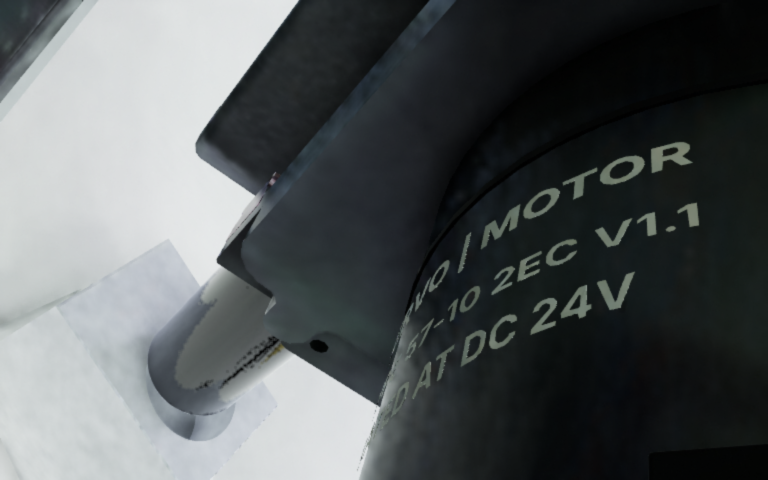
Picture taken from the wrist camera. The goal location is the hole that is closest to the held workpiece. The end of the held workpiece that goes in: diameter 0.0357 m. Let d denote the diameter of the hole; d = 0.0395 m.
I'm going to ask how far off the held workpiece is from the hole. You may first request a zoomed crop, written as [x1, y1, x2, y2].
[80, 140, 420, 480]
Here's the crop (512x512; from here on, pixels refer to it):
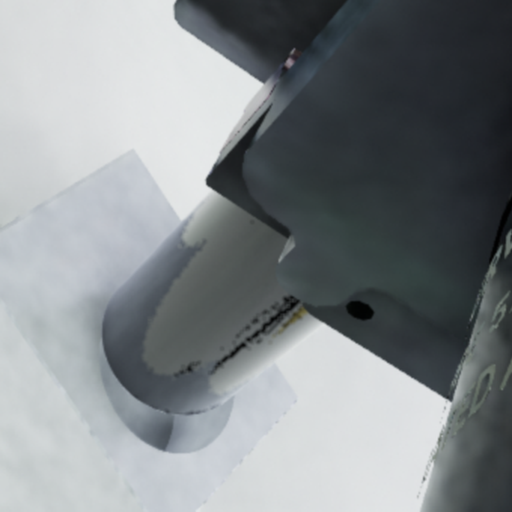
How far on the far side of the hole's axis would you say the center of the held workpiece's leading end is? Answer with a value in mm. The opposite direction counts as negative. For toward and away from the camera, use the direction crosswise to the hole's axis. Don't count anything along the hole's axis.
-2
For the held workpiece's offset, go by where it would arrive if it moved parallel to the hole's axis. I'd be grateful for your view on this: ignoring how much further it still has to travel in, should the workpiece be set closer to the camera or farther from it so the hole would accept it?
farther
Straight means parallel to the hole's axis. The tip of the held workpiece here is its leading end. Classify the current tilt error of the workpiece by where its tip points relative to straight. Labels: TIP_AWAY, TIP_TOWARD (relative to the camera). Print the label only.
TIP_AWAY
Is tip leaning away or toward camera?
away
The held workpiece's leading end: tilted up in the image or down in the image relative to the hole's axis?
down
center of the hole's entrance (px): [170, 369]
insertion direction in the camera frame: [-0.77, 0.40, 0.50]
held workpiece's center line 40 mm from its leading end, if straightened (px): [296, 283]
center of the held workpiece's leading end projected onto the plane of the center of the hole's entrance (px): [156, 351]
